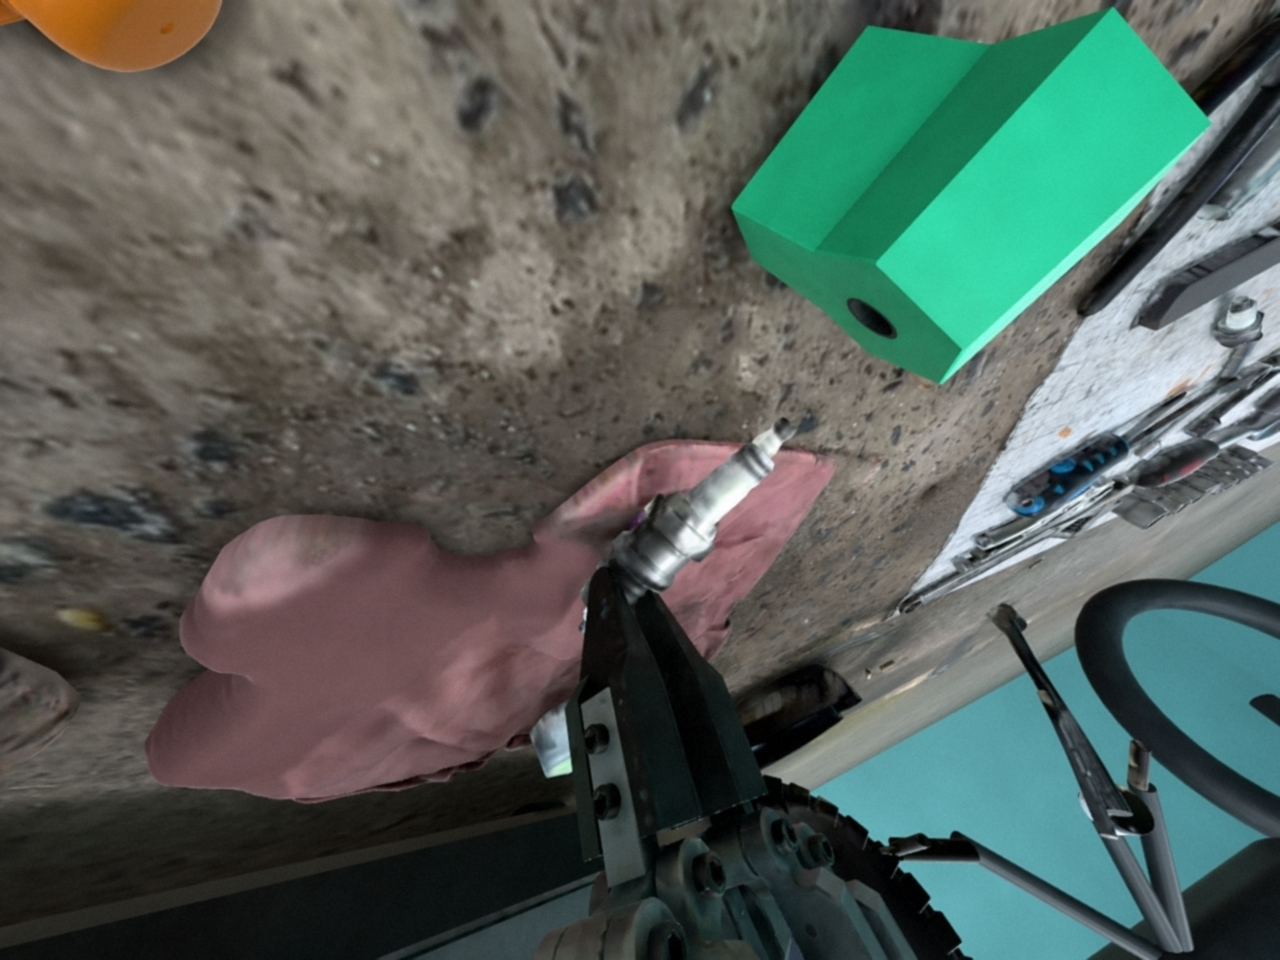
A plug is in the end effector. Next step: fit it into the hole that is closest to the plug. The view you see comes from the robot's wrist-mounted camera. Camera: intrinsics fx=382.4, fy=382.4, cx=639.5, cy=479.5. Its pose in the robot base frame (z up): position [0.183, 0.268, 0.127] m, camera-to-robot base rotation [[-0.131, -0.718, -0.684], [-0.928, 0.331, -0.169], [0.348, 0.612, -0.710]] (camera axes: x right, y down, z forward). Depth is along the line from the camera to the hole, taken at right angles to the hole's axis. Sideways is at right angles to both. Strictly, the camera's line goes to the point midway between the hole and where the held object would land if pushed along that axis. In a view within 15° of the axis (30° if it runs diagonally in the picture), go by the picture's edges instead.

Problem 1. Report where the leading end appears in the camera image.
[788, 423]
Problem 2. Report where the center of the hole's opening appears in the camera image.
[871, 318]
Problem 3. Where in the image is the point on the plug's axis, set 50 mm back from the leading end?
[661, 549]
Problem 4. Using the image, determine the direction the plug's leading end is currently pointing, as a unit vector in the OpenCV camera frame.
[0.69, -0.71, -0.12]
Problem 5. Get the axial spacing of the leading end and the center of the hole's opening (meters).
0.0334 m
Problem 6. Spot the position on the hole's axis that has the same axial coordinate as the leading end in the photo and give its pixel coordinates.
[777, 415]
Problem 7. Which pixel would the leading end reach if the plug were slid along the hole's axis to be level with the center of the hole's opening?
[889, 321]
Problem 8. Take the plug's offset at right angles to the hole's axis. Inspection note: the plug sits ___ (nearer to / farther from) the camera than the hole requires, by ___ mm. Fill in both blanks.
Nearer to, 6.2 mm
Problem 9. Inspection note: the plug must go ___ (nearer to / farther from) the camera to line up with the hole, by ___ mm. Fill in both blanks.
Farther from, 6.2 mm
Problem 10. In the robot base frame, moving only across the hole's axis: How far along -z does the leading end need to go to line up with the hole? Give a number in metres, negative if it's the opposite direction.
0.0069
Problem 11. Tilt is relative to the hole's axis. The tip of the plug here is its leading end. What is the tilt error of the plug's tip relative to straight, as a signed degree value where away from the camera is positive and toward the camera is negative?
+11°
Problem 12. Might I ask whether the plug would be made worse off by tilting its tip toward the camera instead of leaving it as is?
No
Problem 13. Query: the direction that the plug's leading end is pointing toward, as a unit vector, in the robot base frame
[0.51, -0.86, -0.11]
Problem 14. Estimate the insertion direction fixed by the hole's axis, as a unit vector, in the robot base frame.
[0.64, -0.77, 0.00]
